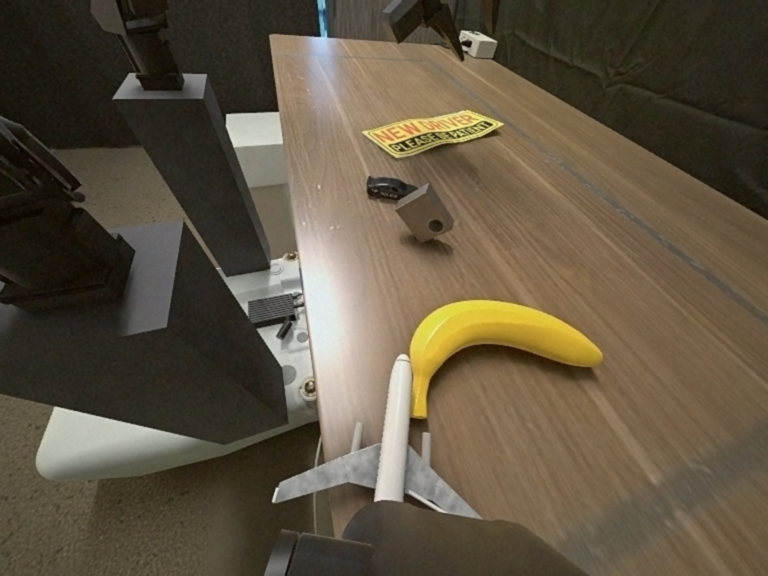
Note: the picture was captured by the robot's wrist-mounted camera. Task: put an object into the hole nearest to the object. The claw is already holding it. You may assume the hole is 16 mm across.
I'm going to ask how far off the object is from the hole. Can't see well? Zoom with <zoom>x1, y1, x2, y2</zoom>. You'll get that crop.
<zoom>220, 130, 530, 440</zoom>
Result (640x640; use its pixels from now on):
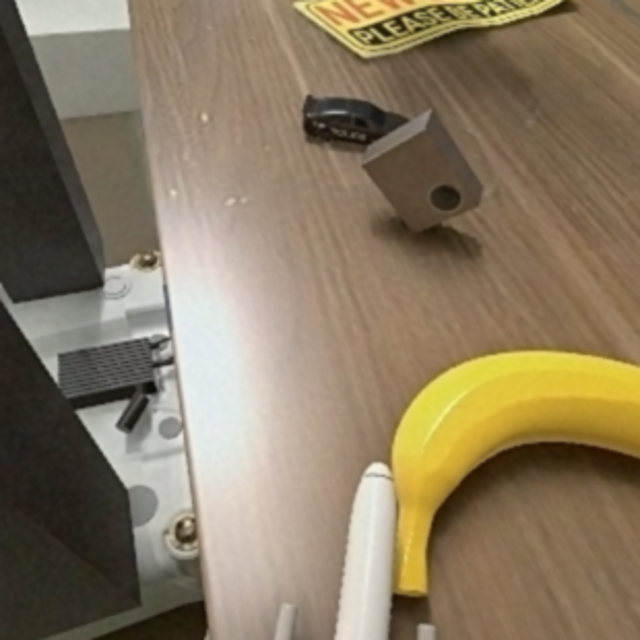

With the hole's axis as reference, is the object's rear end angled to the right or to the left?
right

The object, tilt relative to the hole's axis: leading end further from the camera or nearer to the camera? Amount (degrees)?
nearer, 3 degrees

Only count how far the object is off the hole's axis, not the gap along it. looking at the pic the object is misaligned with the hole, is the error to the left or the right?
to the right

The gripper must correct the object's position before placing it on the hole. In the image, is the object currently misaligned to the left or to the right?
To the right

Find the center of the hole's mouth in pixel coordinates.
(445, 198)

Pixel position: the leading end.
(379, 462)

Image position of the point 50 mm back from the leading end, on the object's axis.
(364, 624)

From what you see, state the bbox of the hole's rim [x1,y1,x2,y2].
[430, 185, 460, 210]

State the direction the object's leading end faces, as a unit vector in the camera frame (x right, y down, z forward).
[0.14, -0.82, 0.55]

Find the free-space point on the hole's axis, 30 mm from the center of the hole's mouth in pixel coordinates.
(434, 235)

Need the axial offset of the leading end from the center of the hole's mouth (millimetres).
151.1 mm

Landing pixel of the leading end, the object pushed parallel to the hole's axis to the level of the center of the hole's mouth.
(452, 200)
